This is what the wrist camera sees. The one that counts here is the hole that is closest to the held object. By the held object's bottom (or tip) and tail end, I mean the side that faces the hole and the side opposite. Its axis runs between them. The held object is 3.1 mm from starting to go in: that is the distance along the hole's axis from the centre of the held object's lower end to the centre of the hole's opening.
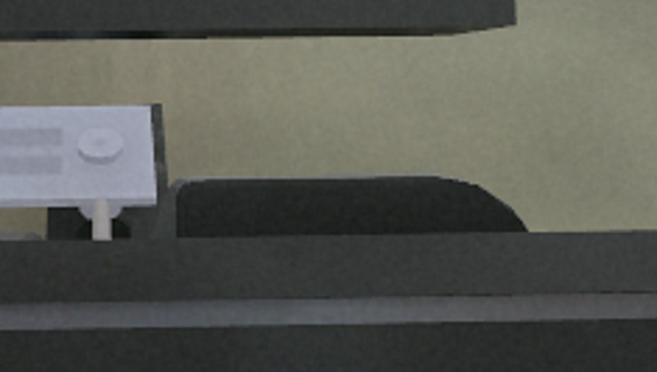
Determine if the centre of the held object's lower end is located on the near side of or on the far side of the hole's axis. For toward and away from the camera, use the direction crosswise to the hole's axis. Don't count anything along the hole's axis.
Far side

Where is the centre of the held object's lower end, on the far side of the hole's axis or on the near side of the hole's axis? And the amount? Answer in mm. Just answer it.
Far side, 3 mm
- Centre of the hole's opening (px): [102, 236]
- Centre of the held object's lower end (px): [100, 206]
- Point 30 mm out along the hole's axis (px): [80, 67]
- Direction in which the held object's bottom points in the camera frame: [-0.01, 0.83, 0.56]
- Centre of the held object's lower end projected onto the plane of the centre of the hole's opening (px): [102, 223]
